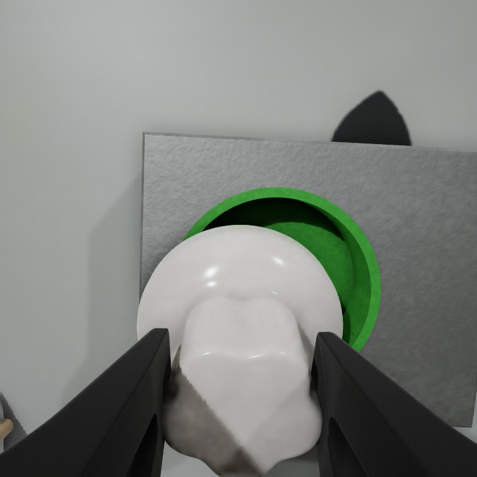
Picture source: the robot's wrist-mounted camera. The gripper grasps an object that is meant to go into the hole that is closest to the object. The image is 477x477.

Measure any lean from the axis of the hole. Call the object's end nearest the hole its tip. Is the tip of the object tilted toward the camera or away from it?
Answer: toward
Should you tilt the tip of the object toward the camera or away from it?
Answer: away
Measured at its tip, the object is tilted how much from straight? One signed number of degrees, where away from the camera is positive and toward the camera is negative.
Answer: -9.6°
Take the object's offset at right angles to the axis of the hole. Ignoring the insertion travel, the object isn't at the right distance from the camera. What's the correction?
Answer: Bring it closer to the camera.
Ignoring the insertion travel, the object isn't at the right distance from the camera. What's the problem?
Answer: It's too far from the camera.
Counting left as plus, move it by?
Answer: -10 mm
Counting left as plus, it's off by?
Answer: 10 mm
